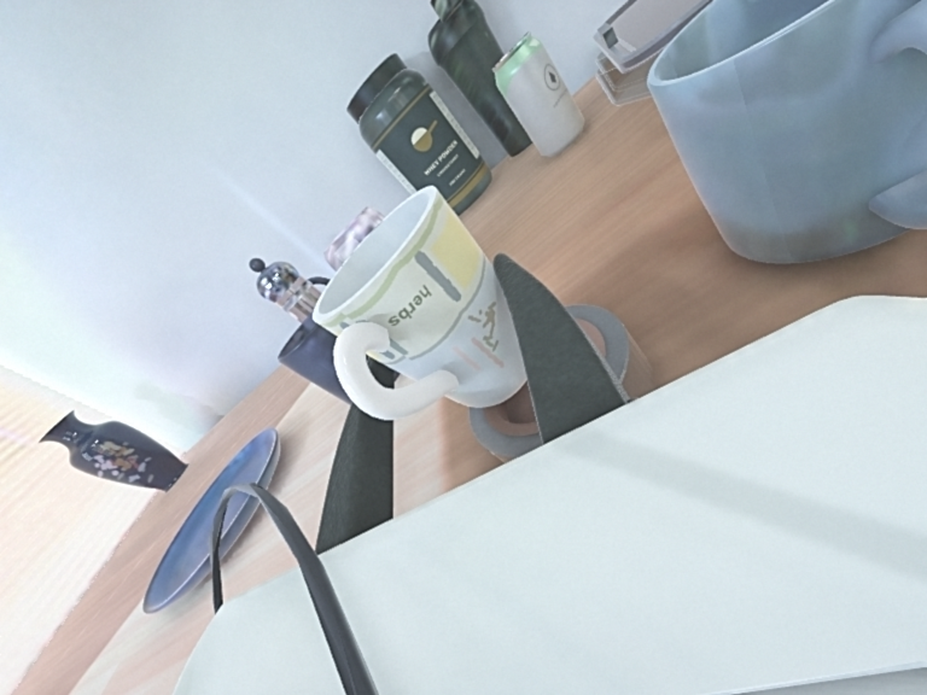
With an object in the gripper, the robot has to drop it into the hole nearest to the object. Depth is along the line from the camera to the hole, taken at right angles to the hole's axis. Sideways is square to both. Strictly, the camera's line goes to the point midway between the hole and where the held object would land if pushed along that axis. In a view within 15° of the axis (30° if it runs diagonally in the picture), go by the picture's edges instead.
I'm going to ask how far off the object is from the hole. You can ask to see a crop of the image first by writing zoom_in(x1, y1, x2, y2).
zoom_in(270, 100, 680, 510)
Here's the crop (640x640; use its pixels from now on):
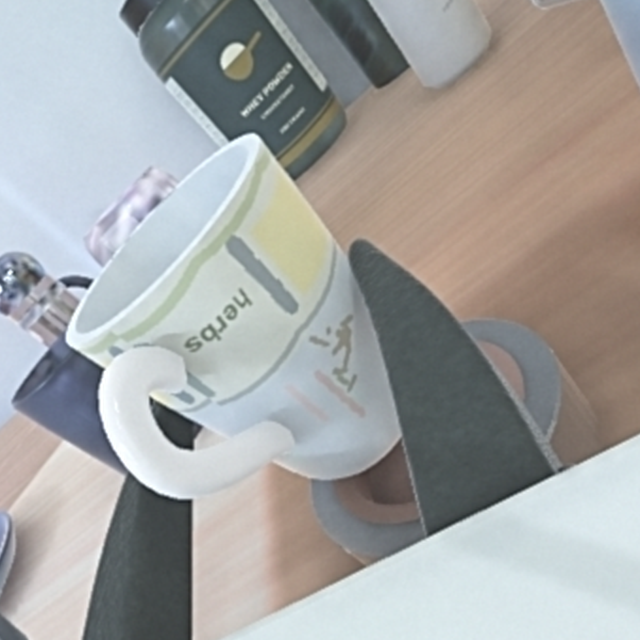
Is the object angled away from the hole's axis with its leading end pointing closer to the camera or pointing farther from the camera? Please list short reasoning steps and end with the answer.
If it were straight, the object would be seen about 56° from end-on
It's seen about 53° from end-on
Its rear end leans 56 - 53 = 3° closer to the camera, so its leading end points farther from the camera
So: farther
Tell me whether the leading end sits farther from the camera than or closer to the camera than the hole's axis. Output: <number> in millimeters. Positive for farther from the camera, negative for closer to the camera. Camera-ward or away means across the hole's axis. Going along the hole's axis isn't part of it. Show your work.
Leading end at [357, 419], hole at [417, 424]
Gap along the axis ≈ 4.4 mm
Pushed straight in, it lands at [364, 426]
Its miss has a component of 35.2 px farther from the camera
Scale that way ≈ 1.83 px/mm
Offset = 35.2 / 1.83 = 19.2 mm
So: 19.2
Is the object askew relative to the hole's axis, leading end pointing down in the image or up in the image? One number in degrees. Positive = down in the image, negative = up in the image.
-1
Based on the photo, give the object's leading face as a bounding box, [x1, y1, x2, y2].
[304, 363, 417, 480]
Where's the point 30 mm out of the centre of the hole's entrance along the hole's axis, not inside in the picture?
[359, 364]
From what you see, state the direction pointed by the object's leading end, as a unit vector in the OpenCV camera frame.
[0.64, 0.57, 0.51]
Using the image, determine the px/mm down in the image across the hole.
3.2
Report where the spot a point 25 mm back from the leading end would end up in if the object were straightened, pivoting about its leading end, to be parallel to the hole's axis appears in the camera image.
[309, 374]
